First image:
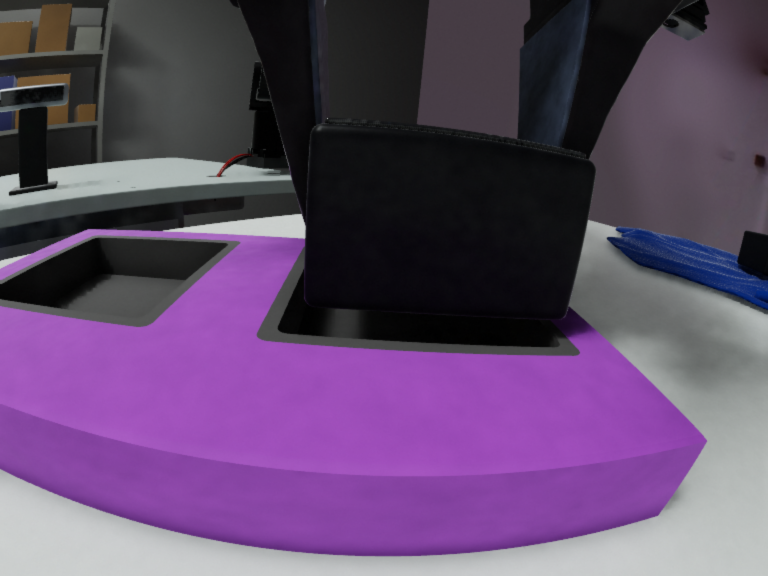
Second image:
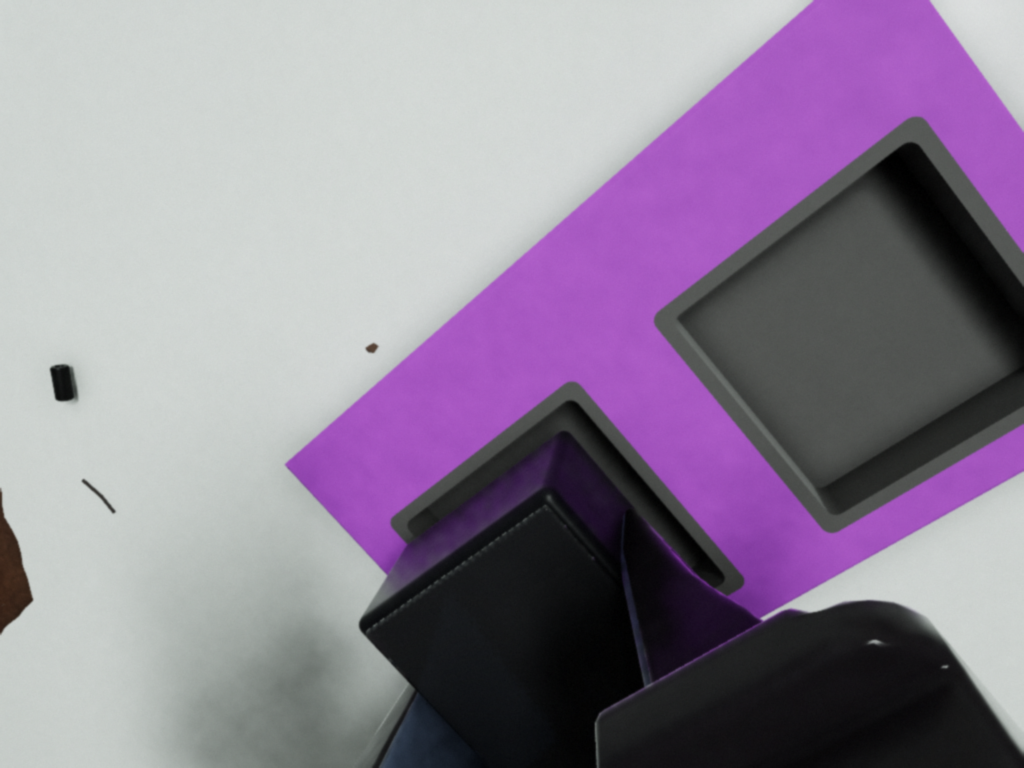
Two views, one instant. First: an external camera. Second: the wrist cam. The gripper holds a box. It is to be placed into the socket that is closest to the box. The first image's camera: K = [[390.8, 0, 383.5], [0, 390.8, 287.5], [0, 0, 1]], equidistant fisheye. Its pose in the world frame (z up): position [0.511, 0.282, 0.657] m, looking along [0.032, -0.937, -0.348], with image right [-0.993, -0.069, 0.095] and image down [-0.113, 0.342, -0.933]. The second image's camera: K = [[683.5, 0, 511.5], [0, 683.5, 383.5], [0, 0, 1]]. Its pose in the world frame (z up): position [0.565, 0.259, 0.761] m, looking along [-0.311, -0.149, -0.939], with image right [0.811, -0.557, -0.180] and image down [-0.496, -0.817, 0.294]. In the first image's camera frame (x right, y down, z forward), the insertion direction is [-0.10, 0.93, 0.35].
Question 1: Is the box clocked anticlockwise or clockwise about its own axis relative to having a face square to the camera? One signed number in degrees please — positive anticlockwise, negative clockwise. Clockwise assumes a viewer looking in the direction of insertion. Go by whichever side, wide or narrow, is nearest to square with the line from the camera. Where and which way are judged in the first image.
10.5

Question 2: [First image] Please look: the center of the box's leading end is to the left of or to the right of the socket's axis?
right

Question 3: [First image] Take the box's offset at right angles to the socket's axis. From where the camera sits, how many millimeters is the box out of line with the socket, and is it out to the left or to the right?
2.4 mm, to the right

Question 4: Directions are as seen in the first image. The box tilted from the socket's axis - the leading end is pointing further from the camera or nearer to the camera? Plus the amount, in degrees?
further, 0.1°

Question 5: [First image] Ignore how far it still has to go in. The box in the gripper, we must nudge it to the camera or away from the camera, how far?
To the camera, 2.5 mm.
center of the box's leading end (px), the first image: [424, 272]
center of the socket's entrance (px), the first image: [411, 286]
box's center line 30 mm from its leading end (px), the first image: [439, 138]
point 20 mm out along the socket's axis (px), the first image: [422, 198]
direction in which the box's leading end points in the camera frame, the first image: [-0.09, 0.93, 0.35]
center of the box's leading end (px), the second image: [555, 571]
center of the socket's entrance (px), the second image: [560, 551]
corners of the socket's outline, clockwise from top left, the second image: [403, 524], [572, 396], [728, 580], [550, 685]
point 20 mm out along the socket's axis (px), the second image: [548, 605]
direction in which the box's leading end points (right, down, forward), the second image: [0.17, -0.29, 0.94]
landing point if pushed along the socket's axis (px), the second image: [556, 564]
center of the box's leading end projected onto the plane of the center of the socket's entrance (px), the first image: [422, 284]
